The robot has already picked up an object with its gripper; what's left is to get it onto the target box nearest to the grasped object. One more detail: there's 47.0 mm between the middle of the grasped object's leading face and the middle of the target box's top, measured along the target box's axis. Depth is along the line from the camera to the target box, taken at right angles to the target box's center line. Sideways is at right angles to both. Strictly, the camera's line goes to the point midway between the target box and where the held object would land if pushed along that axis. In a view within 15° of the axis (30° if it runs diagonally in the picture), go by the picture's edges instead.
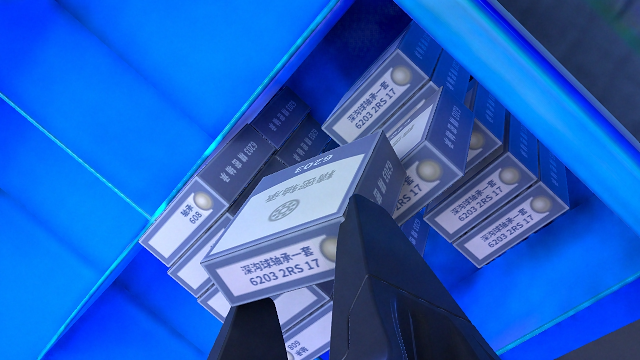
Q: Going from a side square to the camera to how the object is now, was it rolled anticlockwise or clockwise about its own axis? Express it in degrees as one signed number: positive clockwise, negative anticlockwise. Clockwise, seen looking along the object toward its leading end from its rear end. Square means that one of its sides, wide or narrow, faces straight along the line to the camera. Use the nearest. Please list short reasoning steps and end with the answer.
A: Across its leading end, its midline runs from [319, 154] to [344, 196]
Square to the camera, that would run from [309, 162] to [354, 187]
So it's rolled about 35° clockwise
=> 35
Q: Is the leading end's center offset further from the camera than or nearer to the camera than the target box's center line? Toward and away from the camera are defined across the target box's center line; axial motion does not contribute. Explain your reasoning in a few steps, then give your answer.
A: Leading end at [332, 175], target box at [372, 104]
Gap along the axis ≈ 47.0 mm
Pushed straight on, it lands at [366, 116]
Its miss has a component of 12.8 px further from the camera
Scale that way ≈ 2.41 px/mm
Offset = 12.8 / 2.41 = 5.3 mm
=> Further
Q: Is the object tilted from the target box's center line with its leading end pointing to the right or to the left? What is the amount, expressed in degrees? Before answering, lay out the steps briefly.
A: Leading end at [332, 175]
30 mm back along its center line: [301, 230]
If it were straight, that would be at [301, 228]
The difference has a component of 1.0 px to the right
At about 3.72 px/mm, that's 1.0 / 3.72 = 0.3 mm
Its rear end leans asin(0.3 / 30) = 1° that way, so its leading end points to the left
=> Left, 1 deg
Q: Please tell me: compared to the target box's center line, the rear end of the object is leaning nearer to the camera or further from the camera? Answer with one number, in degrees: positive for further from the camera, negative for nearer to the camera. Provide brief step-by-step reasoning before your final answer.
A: If it were straight, the object would be seen about 33° from end-on
It's seen about 34° from end-on
Its rear end leans 34 - 33 = 1° further from the camera, so its leading end points nearer to the camera
=> 1
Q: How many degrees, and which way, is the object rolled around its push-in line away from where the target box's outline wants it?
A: 20° clockwise.
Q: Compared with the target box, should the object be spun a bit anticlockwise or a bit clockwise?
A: anticlockwise
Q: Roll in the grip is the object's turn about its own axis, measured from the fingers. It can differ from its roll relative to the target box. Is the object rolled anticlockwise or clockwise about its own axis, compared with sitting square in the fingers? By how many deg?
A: Clockwise, 20 deg
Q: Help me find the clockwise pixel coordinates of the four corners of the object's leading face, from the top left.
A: [262, 177], [383, 128], [408, 173], [287, 216]
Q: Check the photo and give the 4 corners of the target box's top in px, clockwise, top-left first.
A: [397, 46], [431, 78], [349, 155], [319, 128]
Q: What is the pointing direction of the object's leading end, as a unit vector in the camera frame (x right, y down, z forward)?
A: [0.29, -0.50, 0.82]
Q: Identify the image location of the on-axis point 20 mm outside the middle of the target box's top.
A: [359, 126]
